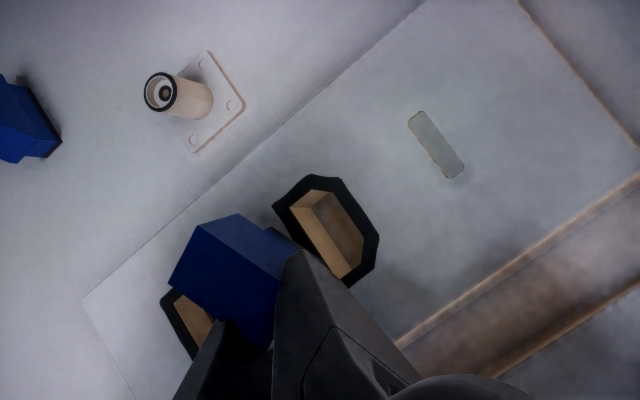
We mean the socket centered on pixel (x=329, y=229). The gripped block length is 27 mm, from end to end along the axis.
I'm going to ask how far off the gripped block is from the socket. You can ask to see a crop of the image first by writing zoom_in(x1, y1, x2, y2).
zoom_in(140, 90, 420, 370)
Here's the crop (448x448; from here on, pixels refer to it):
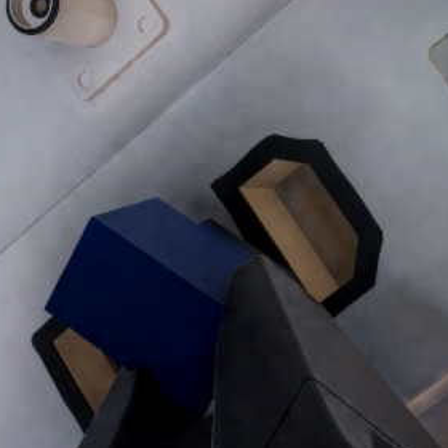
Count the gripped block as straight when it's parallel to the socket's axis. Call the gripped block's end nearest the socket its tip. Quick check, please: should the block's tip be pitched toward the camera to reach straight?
Yes
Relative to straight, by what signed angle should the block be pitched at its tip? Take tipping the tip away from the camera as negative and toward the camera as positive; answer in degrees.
+4°
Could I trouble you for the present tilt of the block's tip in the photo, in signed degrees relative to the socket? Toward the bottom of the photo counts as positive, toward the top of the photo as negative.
-7°
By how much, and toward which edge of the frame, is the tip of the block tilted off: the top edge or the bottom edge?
7° toward the top edge
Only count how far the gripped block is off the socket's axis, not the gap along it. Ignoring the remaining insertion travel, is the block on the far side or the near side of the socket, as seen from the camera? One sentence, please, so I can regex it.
It is on the far side.
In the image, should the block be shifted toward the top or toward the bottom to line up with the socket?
Toward the top
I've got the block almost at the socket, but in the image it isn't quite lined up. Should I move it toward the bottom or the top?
top
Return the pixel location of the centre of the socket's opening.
(303, 223)
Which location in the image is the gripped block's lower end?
(237, 271)
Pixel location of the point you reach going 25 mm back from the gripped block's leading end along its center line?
(151, 315)
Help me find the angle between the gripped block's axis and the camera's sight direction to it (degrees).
24 degrees
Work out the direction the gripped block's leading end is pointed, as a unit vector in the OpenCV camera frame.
[0.32, -0.10, 0.94]
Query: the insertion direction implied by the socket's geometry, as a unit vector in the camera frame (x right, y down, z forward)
[0.39, 0.01, 0.92]
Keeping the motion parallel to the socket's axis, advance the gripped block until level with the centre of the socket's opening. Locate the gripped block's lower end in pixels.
(249, 270)
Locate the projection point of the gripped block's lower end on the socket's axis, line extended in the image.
(292, 224)
